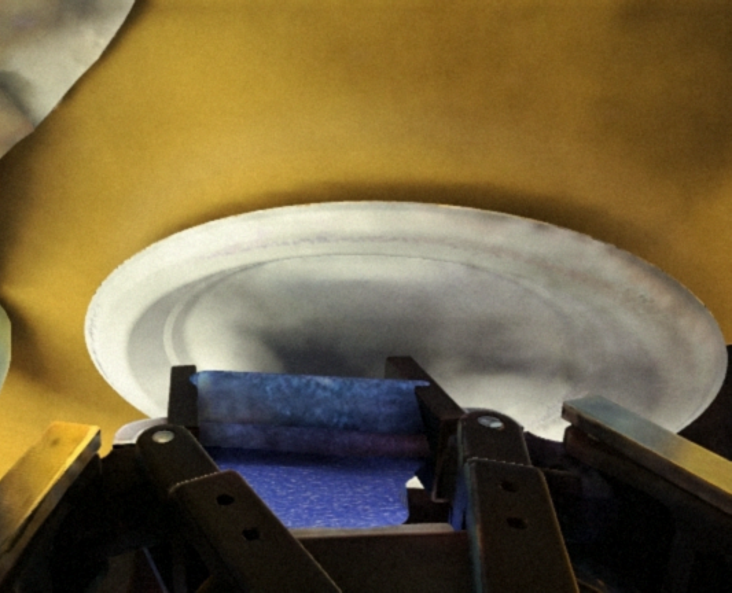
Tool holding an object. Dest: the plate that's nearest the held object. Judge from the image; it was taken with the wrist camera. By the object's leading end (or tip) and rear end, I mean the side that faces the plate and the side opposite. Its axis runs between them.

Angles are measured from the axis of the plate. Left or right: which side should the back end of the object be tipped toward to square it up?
Left

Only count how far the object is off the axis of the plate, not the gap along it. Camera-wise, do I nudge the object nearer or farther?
nearer

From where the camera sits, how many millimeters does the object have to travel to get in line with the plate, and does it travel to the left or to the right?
17 mm, to the right

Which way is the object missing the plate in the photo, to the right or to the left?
It's missing it to the left.

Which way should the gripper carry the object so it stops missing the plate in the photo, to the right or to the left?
It should carry it to the right.

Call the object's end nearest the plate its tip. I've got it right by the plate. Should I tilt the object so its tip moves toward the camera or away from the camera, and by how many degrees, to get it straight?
Tip away from the camera, 3°
